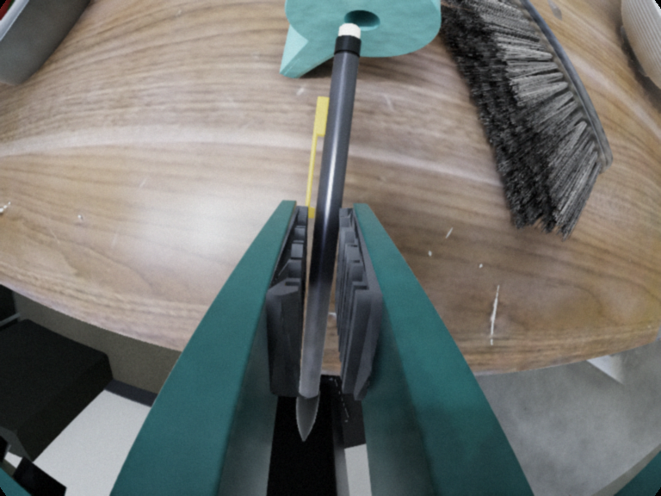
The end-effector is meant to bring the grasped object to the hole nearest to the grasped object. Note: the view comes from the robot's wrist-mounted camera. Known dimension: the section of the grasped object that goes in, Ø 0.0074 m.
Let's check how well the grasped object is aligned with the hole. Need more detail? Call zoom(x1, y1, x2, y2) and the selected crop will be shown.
zoom(280, 0, 420, 140)
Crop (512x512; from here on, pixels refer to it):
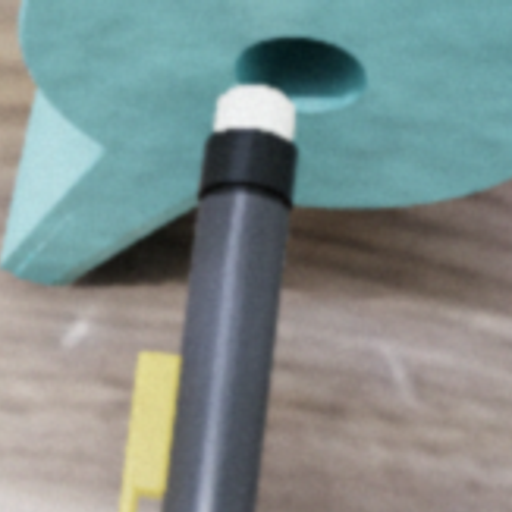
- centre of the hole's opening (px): [300, 76]
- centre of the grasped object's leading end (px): [257, 99]
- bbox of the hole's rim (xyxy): [234, 36, 367, 111]
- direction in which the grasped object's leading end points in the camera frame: [0.11, -0.96, -0.25]
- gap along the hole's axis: 3 mm
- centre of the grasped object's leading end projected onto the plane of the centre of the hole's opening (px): [261, 72]
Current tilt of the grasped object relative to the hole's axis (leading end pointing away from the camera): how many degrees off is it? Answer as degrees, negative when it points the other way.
-6
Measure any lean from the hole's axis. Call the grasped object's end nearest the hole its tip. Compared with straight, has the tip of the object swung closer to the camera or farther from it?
closer
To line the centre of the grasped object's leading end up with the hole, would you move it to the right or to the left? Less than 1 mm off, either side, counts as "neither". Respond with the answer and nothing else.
right
